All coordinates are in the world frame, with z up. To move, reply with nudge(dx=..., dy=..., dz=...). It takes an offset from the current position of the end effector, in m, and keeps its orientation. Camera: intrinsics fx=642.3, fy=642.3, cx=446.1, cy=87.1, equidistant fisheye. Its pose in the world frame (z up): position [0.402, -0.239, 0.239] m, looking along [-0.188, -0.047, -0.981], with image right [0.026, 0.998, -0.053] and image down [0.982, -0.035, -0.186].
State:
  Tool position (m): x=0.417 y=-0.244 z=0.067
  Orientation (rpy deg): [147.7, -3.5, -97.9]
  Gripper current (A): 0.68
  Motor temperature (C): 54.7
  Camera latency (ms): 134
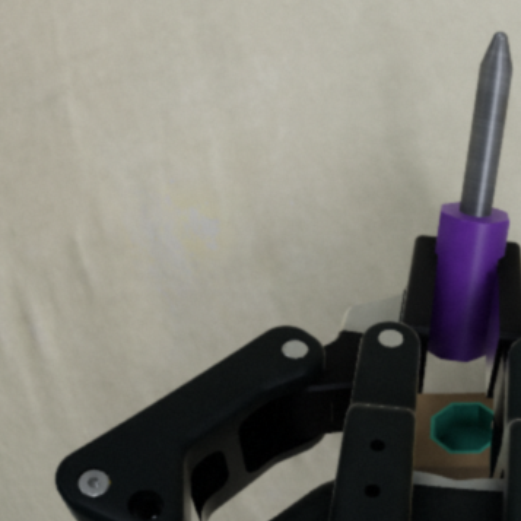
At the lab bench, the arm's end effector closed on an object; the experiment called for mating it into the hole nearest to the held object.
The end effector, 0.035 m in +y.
nudge(dx=0.000, dy=0.035, dz=0.000)

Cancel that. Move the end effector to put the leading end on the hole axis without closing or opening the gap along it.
nudge(dx=0.001, dy=0.002, dz=0.002)

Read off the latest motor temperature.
54.7 C
